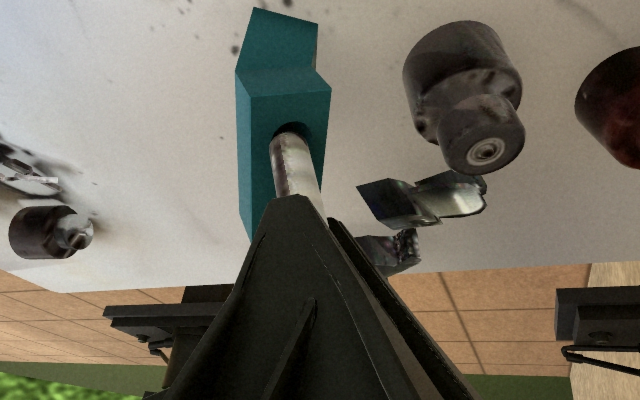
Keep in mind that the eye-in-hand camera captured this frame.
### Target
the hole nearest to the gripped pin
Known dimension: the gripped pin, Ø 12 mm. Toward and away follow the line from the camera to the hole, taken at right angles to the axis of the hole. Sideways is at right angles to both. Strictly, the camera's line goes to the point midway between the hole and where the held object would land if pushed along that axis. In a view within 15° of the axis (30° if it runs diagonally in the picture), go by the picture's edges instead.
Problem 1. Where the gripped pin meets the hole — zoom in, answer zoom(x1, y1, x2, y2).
zoom(240, 90, 360, 210)
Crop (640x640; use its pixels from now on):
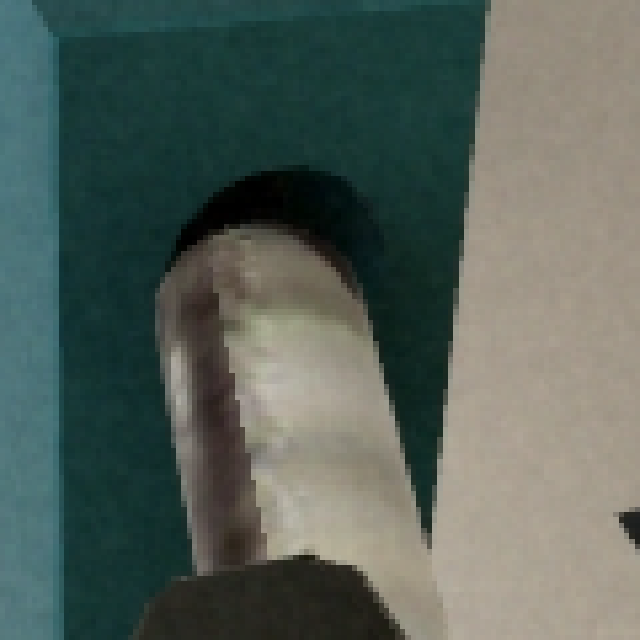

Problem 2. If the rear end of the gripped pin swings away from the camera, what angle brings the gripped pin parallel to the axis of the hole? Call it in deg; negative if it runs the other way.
-4

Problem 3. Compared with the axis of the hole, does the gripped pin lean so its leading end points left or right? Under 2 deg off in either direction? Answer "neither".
Right

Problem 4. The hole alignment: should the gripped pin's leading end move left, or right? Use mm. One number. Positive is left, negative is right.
-1.7

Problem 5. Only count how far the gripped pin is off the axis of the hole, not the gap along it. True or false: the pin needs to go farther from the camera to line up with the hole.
True

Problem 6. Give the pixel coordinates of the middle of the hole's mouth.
[276, 271]

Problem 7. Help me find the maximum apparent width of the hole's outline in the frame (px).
231 px

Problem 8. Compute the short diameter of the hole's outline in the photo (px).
188 px

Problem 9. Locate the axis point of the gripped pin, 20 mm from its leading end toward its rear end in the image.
[307, 537]

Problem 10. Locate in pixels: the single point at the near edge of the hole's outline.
[223, 187]

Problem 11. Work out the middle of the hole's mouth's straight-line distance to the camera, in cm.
14.6 cm

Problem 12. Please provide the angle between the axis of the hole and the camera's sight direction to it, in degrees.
36 deg

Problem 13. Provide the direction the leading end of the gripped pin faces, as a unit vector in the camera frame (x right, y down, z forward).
[-0.19, -0.74, 0.64]

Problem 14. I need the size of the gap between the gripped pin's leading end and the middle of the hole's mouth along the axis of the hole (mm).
2.6 mm

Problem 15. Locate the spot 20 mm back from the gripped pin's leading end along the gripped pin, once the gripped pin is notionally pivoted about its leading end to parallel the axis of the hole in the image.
[374, 481]

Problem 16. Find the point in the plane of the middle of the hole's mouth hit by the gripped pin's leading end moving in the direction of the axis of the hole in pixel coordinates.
[240, 266]
